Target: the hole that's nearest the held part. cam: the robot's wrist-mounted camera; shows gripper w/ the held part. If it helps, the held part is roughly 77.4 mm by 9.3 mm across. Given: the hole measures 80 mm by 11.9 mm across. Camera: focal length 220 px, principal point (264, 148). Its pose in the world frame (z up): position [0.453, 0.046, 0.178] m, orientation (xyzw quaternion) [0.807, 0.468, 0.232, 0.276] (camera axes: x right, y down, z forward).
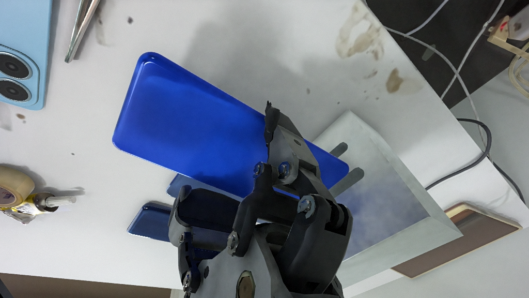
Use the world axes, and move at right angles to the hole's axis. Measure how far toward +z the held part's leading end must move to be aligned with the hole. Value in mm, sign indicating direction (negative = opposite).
2.9
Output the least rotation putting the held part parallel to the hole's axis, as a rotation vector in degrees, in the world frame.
[-2, 5, -3]
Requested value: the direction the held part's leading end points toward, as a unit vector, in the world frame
[0.88, 0.46, 0.09]
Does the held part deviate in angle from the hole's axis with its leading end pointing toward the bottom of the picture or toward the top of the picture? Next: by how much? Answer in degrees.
down, 1°
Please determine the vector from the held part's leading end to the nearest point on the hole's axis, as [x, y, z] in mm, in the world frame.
[-1.1, 2.3, 2.9]
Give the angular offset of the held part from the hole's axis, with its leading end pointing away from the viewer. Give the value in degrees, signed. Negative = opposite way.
-6
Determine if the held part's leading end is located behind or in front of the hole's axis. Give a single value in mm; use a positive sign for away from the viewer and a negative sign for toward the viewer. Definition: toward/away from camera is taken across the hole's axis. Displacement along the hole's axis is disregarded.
3.8
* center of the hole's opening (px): (326, 196)
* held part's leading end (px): (320, 194)
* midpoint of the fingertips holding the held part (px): (241, 152)
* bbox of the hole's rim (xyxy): [294, 164, 366, 224]
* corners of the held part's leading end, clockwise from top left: (295, 211), (348, 168), (351, 173), (296, 217)
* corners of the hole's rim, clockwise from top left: (294, 213), (359, 164), (366, 175), (297, 224)
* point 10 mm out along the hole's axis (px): (318, 193)
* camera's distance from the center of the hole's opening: 20.8 cm
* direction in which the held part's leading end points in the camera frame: [0.82, 0.42, 0.39]
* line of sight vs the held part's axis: 49°
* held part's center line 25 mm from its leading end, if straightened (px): (300, 185)
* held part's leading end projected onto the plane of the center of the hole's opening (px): (323, 195)
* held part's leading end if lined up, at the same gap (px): (323, 195)
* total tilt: 6°
